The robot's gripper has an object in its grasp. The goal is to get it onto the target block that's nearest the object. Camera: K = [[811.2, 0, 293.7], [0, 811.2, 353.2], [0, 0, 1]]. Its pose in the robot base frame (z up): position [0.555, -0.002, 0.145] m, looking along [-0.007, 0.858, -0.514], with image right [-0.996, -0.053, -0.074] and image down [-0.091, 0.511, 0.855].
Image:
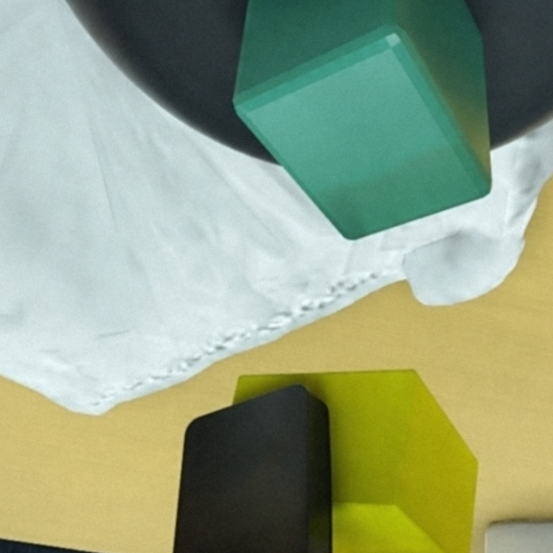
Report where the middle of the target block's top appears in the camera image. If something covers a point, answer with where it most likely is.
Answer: (367, 156)
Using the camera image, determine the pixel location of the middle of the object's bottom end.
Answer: (364, 419)
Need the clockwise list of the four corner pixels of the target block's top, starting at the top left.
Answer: (228, 109), (397, 33), (494, 199), (346, 247)
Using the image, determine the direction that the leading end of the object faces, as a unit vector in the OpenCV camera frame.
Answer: [0.19, -0.88, 0.43]
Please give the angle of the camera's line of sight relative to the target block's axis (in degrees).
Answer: 45
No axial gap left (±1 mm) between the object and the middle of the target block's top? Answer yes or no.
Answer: no
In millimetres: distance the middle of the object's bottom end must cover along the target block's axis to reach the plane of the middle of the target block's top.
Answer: 33.9 mm
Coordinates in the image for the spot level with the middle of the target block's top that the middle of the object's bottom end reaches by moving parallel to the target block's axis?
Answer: (370, 256)
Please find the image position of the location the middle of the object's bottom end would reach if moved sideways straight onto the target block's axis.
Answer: (361, 335)
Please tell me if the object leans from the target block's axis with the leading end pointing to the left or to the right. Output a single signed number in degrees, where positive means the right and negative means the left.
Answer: 7
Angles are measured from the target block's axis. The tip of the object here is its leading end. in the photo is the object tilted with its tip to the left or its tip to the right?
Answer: right
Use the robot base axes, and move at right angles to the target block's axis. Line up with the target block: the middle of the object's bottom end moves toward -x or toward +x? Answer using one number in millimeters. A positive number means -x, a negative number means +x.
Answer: -3.8
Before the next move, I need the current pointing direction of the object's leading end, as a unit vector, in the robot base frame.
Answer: [-0.11, -0.09, -0.99]
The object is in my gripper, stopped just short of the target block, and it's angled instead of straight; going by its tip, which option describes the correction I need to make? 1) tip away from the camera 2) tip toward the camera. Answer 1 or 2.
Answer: 1
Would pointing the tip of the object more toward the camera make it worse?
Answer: Yes
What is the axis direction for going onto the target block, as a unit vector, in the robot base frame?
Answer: [0.00, 0.00, -1.00]
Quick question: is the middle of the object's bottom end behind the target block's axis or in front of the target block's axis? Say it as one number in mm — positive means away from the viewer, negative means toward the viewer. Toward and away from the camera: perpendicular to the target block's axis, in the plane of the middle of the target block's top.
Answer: 25.5
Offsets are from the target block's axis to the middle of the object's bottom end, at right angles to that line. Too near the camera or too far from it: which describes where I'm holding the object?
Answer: Too far from it.
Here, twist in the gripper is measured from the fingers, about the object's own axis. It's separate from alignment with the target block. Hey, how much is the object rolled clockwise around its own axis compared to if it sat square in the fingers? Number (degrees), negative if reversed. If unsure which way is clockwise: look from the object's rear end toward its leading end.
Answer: 8
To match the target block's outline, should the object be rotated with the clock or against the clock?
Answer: against
